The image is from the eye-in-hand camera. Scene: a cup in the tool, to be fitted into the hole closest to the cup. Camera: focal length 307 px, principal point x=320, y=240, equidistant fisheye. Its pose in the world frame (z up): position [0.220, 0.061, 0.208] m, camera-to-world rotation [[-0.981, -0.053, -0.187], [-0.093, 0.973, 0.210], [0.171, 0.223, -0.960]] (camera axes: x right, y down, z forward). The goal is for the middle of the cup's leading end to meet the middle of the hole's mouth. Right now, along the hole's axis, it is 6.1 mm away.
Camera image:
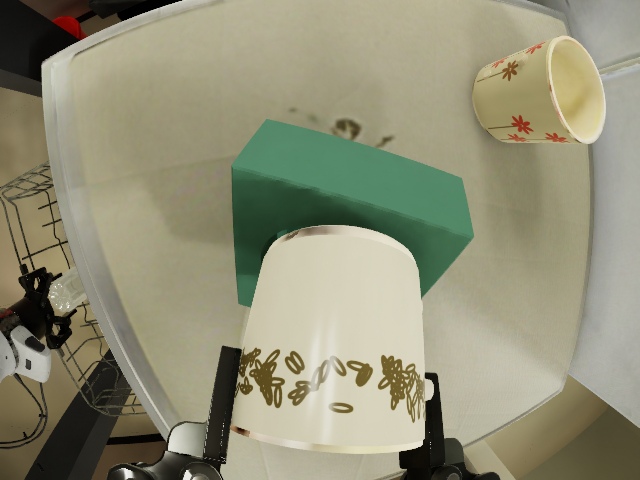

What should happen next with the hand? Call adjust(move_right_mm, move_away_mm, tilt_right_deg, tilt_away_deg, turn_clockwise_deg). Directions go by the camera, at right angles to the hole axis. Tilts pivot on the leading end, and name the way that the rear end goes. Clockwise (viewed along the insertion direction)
adjust(-4.0, 20.4, -7, -10, 0)

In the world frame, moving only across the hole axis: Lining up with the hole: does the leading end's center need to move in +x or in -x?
+x

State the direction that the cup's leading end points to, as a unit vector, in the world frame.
[-0.15, -0.74, -0.66]

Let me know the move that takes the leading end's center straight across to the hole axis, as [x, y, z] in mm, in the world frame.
[2.0, 15.8, -13.3]
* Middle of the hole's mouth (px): x=328, y=276
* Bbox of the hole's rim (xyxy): [260, 225, 399, 311]
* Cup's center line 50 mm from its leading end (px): x=329, y=388
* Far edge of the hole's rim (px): x=322, y=309
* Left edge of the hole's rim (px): x=260, y=260
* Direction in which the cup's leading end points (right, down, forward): [0.10, -0.86, 0.51]
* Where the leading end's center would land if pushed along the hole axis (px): x=343, y=251
